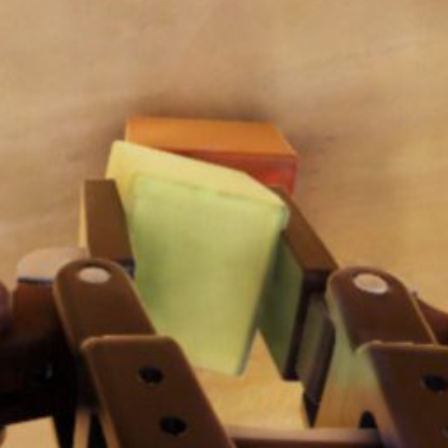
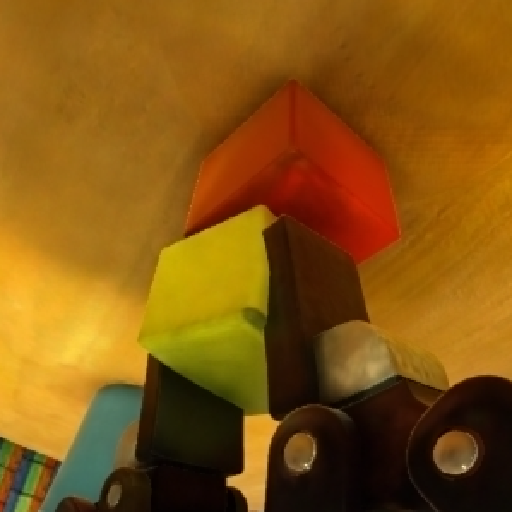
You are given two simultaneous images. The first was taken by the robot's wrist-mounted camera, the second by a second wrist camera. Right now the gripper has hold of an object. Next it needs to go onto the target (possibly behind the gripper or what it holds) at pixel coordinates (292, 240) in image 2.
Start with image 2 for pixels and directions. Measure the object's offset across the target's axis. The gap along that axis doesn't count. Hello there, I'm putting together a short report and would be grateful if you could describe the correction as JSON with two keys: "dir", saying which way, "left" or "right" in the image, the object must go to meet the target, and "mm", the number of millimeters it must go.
{"dir": "right", "mm": 8}
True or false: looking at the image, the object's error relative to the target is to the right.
False
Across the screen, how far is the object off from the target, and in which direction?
8 mm to the left
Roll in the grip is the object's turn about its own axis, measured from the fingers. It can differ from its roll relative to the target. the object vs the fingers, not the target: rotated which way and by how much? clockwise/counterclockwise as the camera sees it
clockwise, 8°
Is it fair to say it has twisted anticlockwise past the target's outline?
No
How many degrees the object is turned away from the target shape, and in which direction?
9° clockwise
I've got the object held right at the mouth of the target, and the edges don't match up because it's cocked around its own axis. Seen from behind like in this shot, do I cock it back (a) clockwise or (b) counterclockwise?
b
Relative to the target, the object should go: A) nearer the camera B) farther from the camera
A
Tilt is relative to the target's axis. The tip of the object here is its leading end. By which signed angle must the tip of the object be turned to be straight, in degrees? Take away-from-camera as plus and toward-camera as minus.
-3°
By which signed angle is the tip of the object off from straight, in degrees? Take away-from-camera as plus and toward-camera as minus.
+3°
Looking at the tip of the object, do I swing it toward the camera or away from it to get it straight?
Toward
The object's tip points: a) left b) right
b
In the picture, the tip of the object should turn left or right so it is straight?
left
